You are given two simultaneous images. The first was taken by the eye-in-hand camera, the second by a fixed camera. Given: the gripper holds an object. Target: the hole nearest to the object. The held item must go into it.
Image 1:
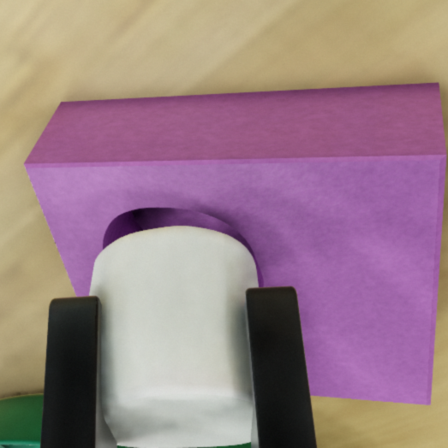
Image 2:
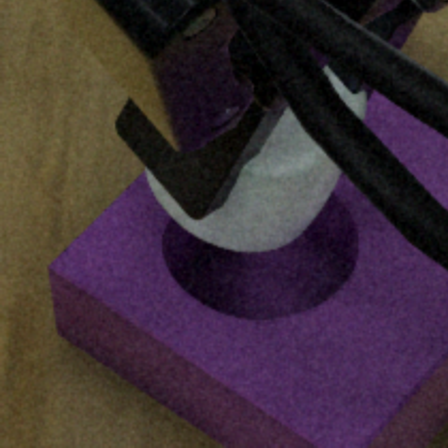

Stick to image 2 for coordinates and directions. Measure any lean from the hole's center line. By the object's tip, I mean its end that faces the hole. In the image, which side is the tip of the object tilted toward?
Left

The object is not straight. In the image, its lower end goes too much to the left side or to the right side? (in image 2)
left

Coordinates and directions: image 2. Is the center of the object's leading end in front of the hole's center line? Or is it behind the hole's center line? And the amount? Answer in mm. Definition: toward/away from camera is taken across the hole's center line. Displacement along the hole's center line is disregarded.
8 mm behind

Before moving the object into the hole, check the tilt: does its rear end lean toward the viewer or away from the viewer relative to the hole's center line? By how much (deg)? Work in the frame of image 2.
5° toward

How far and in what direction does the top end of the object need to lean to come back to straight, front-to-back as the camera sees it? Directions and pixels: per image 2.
5° away from the camera

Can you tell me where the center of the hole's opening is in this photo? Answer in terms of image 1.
[180, 269]

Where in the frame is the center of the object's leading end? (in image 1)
[176, 261]

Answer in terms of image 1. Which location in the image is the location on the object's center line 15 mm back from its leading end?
[178, 343]

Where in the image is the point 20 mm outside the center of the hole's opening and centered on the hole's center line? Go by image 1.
[155, 355]

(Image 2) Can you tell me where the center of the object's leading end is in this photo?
[226, 187]

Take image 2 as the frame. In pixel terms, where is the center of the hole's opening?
[260, 245]

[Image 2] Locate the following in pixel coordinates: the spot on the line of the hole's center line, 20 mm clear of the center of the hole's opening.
[256, 174]

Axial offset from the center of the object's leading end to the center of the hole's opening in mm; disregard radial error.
6 mm

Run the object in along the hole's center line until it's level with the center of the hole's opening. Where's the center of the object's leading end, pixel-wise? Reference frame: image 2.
[228, 209]

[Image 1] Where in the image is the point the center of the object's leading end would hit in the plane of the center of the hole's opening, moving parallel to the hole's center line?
[184, 235]
